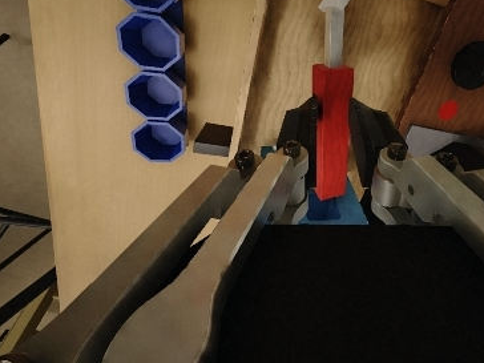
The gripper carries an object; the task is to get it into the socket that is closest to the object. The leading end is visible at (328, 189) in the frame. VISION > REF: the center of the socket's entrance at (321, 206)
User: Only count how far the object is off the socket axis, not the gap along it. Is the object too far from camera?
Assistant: Yes
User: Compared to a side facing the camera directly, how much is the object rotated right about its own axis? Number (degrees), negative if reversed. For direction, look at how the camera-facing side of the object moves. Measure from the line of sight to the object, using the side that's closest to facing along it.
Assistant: +24
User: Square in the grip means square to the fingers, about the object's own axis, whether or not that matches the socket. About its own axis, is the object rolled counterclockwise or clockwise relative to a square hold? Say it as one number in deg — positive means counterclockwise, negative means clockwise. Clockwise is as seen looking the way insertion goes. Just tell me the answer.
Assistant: +21
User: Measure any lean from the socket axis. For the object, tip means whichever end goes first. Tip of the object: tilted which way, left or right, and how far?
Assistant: 6° to the right
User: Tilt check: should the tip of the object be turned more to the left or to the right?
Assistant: left
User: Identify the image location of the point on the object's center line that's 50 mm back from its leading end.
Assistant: (330, 120)
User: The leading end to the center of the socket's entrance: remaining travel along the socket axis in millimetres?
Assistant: 6.6 mm
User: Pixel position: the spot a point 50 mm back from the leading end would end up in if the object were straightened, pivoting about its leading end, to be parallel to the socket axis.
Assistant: (339, 121)
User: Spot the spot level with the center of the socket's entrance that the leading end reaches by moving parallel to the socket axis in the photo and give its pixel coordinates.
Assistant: (326, 197)
